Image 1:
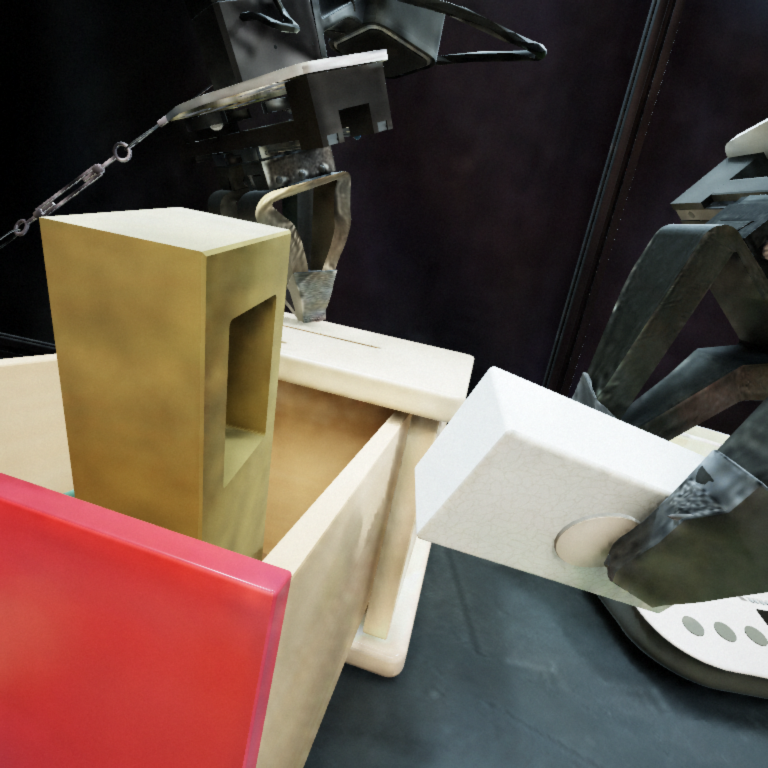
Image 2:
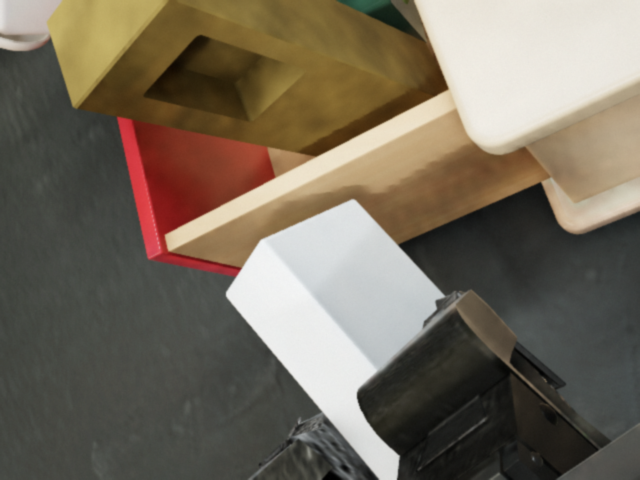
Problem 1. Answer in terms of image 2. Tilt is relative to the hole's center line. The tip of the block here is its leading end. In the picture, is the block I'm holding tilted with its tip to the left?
Yes

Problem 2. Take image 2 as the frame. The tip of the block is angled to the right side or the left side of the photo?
It is angled to the left side.

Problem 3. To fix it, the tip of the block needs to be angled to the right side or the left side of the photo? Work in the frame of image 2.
It needs to be angled to the right side.

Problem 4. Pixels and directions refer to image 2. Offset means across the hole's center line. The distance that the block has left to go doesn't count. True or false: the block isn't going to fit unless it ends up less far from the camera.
True

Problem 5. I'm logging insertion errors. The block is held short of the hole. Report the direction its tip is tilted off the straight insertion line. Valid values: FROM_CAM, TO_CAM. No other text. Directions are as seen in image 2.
TO_CAM
